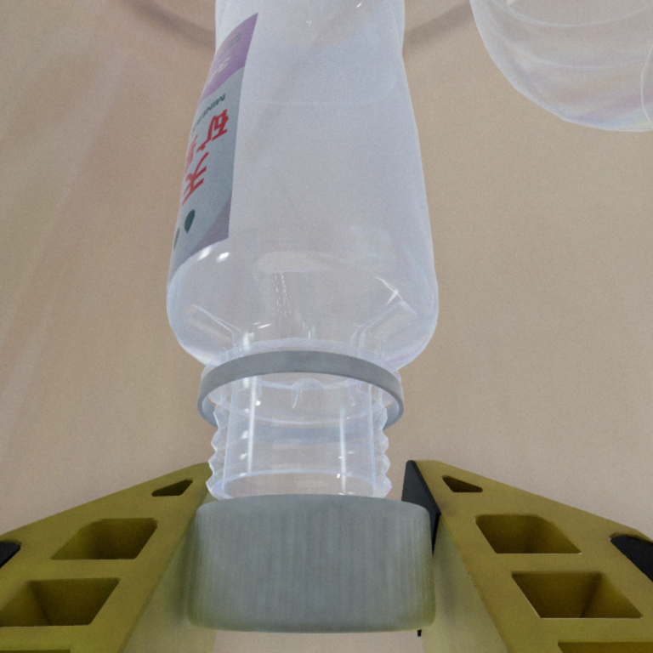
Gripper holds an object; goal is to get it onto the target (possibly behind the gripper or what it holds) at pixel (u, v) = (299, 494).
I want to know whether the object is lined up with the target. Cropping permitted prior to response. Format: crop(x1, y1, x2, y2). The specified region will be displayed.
crop(170, 303, 520, 653)
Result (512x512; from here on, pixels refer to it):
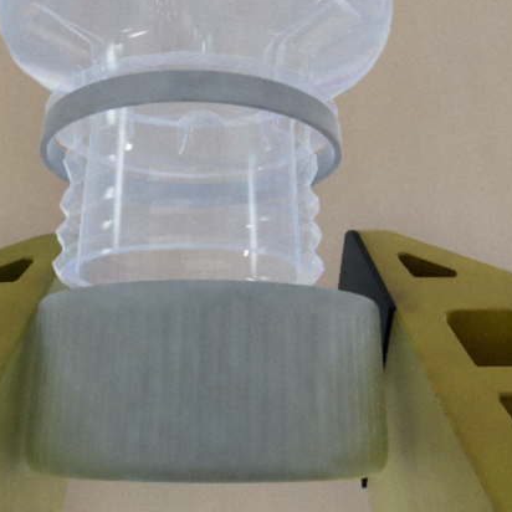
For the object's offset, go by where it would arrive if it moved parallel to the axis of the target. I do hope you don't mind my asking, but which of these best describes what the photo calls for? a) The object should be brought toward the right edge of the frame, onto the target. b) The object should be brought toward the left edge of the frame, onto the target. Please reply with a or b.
b
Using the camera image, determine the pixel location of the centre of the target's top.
[188, 280]
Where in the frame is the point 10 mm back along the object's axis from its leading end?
[207, 417]
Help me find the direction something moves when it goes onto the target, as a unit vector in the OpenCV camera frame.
[0.00, -0.86, 0.51]
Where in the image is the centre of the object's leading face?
[209, 309]
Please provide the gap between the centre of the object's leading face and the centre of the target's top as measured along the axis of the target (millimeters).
2.9
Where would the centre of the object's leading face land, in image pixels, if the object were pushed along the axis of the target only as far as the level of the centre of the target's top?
[209, 280]
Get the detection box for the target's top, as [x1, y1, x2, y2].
[51, 246, 323, 305]
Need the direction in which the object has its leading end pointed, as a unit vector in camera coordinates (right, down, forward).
[0.01, -0.88, 0.47]
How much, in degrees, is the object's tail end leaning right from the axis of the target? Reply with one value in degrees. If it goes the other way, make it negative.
0
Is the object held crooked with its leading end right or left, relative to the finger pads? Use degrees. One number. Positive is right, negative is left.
1
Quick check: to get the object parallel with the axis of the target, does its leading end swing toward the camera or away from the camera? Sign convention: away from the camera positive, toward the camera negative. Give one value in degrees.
2
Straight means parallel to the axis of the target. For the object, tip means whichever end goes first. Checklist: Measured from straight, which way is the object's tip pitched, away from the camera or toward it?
The tip is pitched 2° toward the camera.
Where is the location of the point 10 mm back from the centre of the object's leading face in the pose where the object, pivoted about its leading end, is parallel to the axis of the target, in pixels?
[208, 416]
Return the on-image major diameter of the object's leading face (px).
338
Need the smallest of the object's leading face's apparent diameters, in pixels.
50
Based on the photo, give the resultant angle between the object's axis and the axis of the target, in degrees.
2
